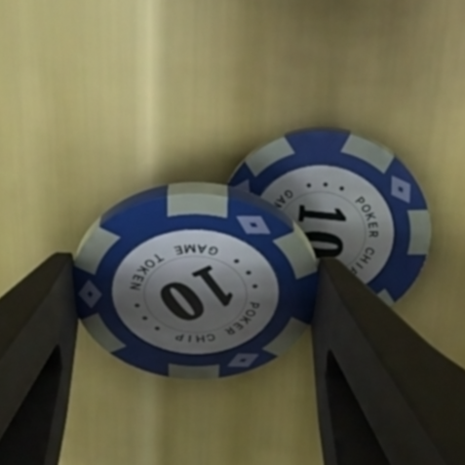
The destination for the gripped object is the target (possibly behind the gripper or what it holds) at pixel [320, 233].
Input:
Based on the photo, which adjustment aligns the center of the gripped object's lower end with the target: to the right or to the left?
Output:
Right
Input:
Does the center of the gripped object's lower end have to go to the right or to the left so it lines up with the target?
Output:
Right
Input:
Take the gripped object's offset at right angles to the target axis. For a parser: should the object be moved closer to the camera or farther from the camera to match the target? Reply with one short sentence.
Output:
It should be moved closer to the camera.
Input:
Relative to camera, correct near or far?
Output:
Near
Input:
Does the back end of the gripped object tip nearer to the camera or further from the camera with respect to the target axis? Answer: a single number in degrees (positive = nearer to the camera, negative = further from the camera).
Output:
-12.3
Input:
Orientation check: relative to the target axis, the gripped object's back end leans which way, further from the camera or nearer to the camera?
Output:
Further
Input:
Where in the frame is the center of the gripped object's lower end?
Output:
[195, 282]
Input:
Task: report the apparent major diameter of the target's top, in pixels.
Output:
215
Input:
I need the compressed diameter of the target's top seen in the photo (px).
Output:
193
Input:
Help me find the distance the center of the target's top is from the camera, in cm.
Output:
13.5 cm
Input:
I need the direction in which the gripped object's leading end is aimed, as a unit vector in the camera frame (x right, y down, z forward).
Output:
[0.00, -0.56, 0.83]
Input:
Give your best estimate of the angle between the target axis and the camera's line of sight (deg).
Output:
22.7
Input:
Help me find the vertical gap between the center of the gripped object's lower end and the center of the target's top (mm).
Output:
22.5
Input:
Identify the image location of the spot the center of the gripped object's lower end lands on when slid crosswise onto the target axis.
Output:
[315, 287]
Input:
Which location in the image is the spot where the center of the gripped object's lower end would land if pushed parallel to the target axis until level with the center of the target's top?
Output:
[219, 231]
